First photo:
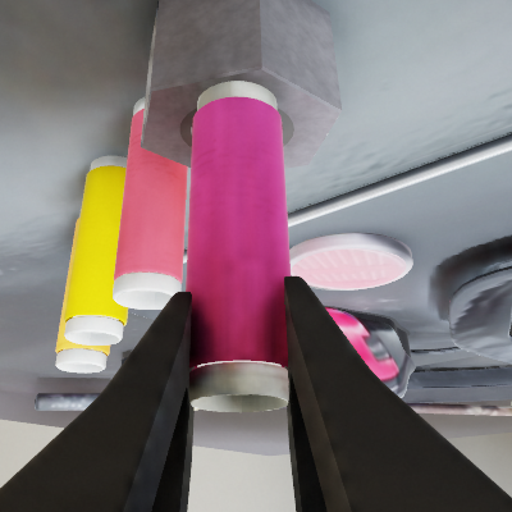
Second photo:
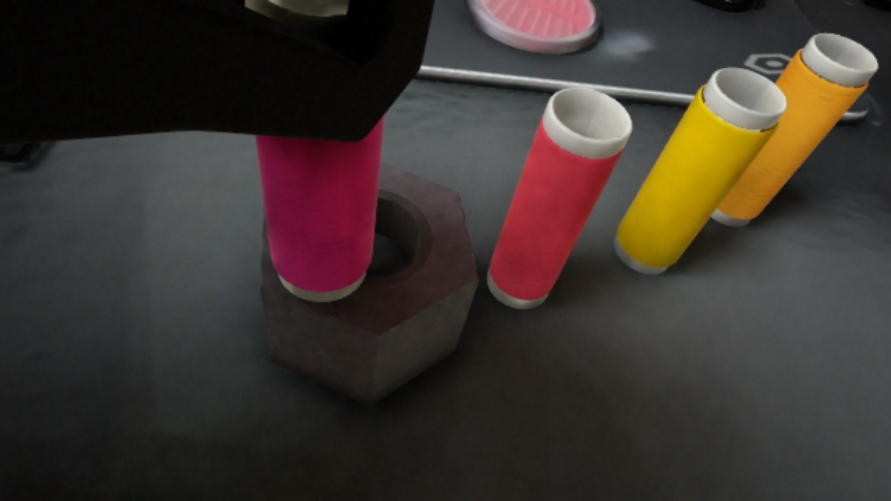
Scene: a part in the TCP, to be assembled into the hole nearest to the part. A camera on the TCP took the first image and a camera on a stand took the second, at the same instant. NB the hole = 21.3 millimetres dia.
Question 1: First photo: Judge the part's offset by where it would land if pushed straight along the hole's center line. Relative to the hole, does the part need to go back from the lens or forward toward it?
Back from the lens, 13.0 mm.

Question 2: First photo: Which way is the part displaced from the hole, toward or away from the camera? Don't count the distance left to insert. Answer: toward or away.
toward

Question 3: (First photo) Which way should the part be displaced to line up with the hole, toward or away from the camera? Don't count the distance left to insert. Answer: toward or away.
away
